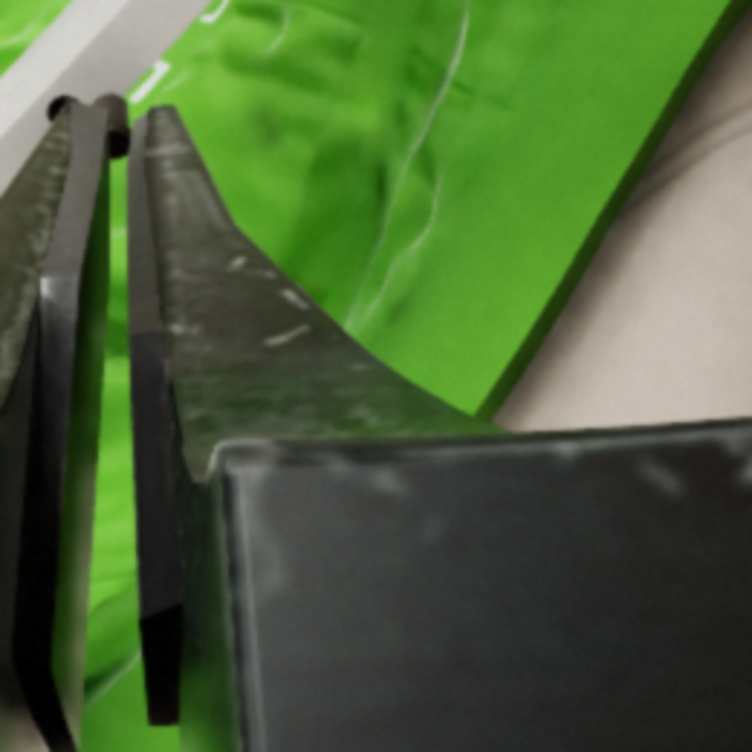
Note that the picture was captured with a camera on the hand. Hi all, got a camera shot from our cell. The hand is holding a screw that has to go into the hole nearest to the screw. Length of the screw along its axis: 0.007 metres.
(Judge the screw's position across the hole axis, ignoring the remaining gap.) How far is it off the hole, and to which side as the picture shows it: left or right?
5.1 mm to the right
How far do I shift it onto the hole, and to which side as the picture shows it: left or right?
5.1 mm to the left
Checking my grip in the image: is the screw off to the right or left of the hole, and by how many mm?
Right, 5.1 mm
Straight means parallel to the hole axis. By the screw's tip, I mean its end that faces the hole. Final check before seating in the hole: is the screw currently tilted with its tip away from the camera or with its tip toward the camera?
It is tilted with its tip 16° toward the camera.
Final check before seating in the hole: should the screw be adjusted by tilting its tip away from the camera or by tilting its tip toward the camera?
It should be adjusted by tilting its tip 16° away from the camera.
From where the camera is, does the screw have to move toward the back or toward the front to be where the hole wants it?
back
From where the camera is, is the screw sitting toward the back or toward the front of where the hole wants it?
front
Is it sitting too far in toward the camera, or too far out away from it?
Too far in toward the camera
